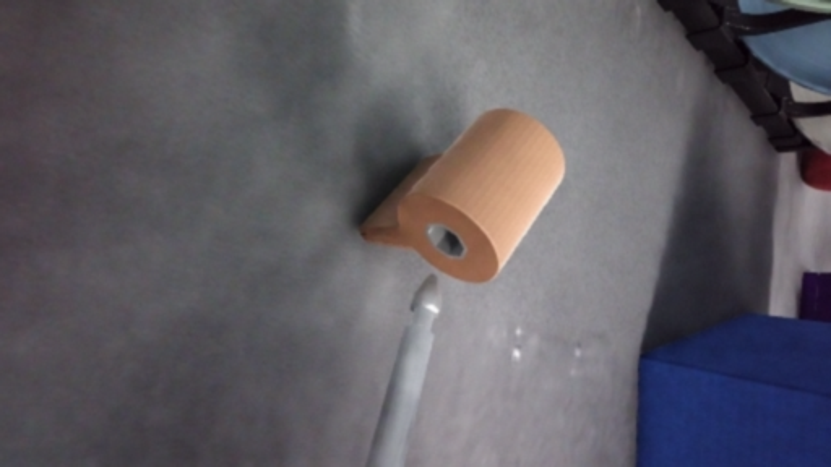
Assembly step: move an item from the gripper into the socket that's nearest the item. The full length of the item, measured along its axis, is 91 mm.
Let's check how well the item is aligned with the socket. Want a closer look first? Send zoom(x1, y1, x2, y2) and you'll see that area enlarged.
zoom(320, 230, 500, 410)
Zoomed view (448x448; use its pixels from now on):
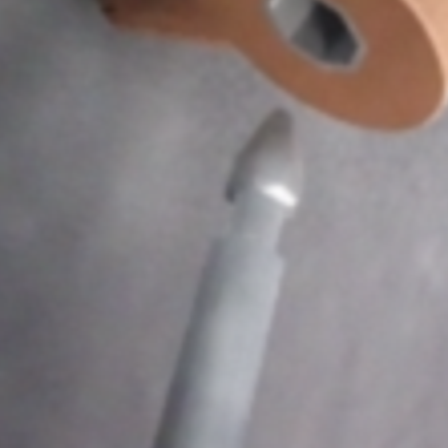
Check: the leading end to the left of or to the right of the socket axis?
right
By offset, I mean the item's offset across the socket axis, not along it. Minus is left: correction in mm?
-3.1 mm
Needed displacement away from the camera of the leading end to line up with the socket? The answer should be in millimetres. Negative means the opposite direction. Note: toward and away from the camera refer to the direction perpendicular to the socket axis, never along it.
-0.9
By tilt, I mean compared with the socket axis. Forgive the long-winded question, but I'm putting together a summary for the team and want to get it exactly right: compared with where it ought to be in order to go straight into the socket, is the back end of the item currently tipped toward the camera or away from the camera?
Toward
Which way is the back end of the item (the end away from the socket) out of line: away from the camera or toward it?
Toward it
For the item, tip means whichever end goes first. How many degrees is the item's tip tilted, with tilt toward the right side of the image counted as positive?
-18°
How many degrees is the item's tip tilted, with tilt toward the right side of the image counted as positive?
-18°
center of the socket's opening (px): (312,27)
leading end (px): (282,115)
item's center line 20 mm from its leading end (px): (239,281)
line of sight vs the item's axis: 51 degrees
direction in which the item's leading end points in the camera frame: [0.22, -0.70, 0.68]
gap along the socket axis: 10.0 mm
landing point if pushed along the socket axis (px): (333,49)
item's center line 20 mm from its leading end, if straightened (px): (166,265)
